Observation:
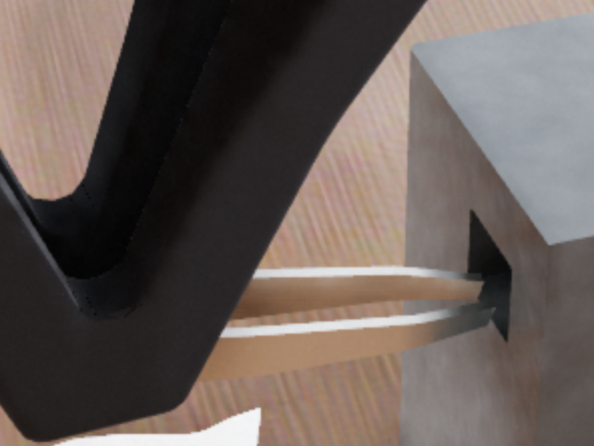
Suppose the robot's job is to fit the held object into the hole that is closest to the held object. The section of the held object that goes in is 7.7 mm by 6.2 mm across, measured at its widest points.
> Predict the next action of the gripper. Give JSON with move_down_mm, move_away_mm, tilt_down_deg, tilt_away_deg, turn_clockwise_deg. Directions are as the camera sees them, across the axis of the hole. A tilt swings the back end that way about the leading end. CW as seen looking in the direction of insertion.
{"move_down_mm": -2.2, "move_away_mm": 1.2, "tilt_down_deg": 6, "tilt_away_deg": 6, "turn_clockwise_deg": -14}

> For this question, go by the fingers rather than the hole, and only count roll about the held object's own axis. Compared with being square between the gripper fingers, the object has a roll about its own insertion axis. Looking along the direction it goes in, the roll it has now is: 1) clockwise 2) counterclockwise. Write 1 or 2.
1

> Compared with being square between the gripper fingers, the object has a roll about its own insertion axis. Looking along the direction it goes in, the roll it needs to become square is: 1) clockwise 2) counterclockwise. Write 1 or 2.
2

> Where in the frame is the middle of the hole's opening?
(489, 275)

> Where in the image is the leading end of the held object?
(484, 299)

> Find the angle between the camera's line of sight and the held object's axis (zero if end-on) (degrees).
65

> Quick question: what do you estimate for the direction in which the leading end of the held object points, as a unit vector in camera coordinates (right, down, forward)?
[0.90, -0.04, 0.43]

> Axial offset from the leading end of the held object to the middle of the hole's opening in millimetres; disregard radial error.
1 mm

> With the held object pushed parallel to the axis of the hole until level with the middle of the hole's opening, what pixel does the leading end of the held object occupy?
(497, 296)

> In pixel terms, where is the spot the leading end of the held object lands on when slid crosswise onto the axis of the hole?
(475, 278)
